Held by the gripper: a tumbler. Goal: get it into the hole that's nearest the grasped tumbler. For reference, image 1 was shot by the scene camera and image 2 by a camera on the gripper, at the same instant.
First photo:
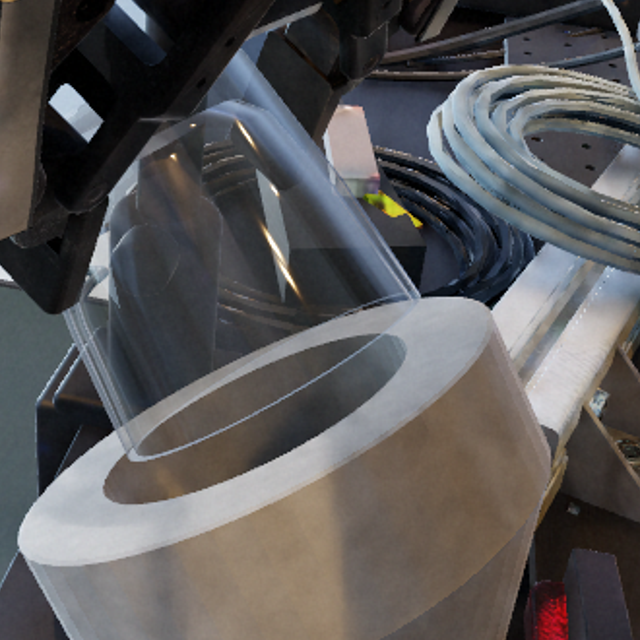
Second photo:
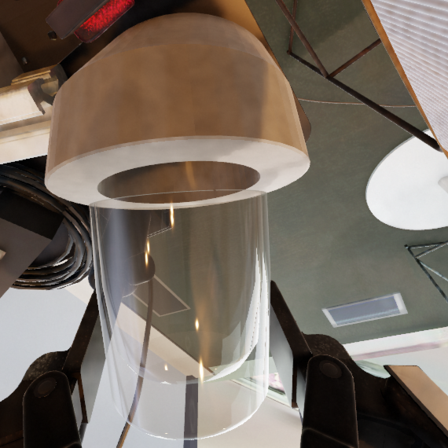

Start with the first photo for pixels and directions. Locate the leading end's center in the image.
(274, 372)
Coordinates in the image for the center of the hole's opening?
(255, 412)
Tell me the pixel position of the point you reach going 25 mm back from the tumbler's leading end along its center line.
(222, 278)
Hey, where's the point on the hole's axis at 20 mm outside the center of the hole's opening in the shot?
(219, 339)
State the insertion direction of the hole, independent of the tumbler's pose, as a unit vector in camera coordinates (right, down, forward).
[0.40, 0.89, 0.22]
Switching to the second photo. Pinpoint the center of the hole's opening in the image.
(179, 187)
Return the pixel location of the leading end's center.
(178, 201)
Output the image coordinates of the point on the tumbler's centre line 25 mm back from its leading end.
(182, 260)
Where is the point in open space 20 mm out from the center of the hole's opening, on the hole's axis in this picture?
(182, 228)
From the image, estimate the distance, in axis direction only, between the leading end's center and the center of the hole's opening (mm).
9
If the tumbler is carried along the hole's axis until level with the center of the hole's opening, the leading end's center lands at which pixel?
(177, 180)
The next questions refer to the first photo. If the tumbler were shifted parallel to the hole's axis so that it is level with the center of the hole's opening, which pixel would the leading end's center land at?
(292, 407)
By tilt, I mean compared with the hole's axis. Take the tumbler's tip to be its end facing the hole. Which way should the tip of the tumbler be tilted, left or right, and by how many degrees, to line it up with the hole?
Left, 3 degrees
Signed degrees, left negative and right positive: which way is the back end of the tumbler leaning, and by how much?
-3°
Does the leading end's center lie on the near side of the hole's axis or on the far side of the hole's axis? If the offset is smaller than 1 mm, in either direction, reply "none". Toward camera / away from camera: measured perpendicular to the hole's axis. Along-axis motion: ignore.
Near side
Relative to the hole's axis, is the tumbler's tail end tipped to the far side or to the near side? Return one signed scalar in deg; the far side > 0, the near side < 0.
6
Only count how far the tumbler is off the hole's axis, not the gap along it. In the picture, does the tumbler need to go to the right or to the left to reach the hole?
It needs to go to the left.
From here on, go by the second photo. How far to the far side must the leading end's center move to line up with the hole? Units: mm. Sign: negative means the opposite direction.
13
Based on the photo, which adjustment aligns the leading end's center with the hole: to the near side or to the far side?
Far side
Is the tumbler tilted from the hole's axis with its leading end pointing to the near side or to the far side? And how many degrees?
7° to the near side
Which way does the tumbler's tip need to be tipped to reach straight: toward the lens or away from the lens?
Away from the lens, by 7°.
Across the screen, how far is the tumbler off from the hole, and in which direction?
1 mm to the left
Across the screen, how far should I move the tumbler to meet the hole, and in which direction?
1 mm to the right
